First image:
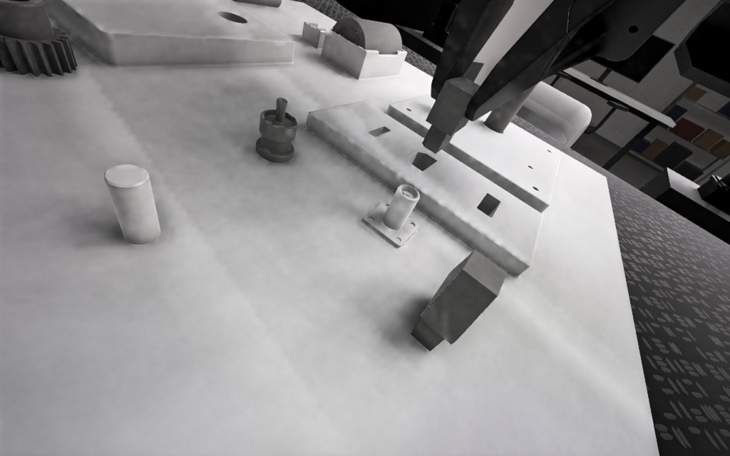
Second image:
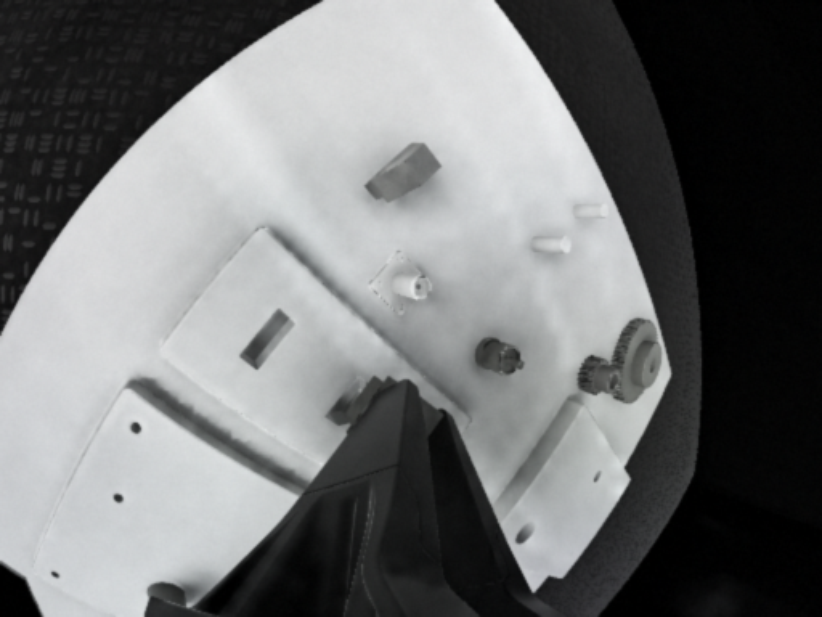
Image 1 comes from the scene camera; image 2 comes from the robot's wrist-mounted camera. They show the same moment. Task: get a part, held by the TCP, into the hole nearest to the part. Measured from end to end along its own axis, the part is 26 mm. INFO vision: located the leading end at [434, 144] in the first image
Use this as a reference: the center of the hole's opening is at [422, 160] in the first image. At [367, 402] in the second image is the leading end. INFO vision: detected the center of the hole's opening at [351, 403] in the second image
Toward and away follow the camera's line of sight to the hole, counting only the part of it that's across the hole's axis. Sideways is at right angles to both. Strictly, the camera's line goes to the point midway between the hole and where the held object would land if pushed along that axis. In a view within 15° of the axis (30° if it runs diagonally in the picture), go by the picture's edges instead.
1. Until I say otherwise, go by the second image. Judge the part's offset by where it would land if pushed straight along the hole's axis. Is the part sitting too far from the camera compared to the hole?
No
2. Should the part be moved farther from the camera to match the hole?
Yes
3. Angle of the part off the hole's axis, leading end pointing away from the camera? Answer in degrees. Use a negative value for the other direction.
0
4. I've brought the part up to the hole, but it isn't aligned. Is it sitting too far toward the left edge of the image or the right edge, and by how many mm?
The right edge, 4.1 mm
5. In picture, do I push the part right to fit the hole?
No
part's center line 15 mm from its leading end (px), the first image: [452, 112]
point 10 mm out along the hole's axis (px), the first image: [431, 142]
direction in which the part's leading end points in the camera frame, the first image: [-0.32, 0.67, 0.67]
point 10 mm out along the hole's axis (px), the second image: [362, 414]
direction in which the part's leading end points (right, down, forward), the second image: [-0.50, -0.13, 0.86]
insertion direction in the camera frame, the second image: [-0.49, -0.15, 0.86]
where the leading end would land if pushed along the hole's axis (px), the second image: [354, 389]
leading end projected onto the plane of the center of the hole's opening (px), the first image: [422, 165]
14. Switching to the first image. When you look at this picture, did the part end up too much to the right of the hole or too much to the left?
right
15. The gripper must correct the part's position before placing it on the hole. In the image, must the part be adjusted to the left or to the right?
To the left
